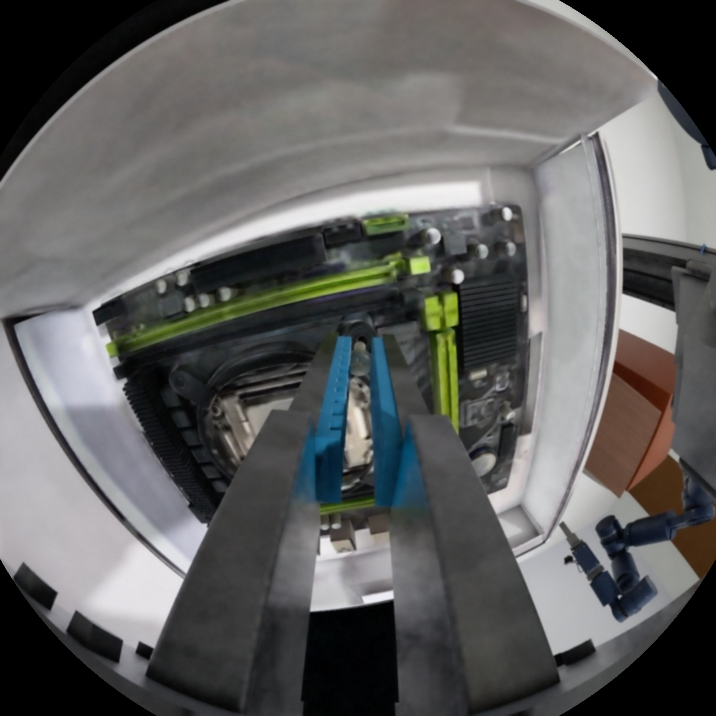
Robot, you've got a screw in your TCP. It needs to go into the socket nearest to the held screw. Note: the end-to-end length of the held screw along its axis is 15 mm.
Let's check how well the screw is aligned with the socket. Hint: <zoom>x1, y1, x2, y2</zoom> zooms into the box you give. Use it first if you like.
<zoom>310, 300, 410, 400</zoom>
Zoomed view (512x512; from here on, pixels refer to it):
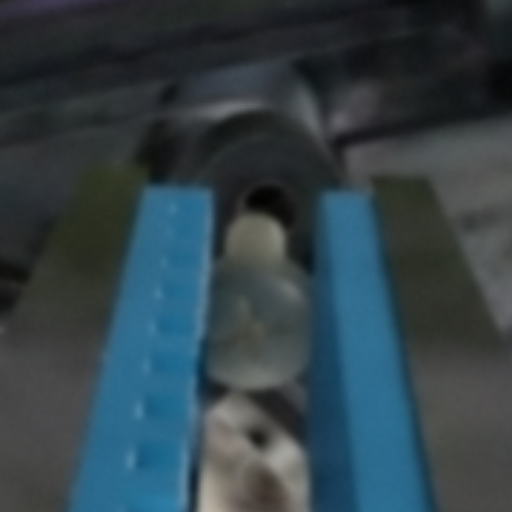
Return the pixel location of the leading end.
(255, 238)
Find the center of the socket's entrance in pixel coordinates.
(268, 211)
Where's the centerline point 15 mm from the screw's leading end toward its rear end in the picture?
(252, 332)
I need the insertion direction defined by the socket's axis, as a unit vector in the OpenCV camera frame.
[-0.10, -0.38, 0.92]
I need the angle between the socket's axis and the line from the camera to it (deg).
20.0°
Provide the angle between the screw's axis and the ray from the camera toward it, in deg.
22.0°
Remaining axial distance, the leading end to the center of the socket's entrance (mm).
5.8 mm
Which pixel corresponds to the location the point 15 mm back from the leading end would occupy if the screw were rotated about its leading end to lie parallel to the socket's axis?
(282, 323)
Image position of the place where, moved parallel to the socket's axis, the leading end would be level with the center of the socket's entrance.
(246, 211)
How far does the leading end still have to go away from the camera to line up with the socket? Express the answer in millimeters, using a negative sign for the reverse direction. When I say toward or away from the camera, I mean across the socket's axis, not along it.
0.5
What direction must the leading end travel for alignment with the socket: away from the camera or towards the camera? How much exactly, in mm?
away, 0.5 mm
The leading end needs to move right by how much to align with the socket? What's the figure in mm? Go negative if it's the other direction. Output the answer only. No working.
1.5
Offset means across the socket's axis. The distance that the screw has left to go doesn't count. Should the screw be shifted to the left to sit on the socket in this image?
No
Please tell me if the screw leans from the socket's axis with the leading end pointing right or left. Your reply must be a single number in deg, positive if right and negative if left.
7.2
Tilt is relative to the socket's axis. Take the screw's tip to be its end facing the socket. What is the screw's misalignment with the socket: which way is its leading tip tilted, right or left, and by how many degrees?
Right, 7.2 degrees
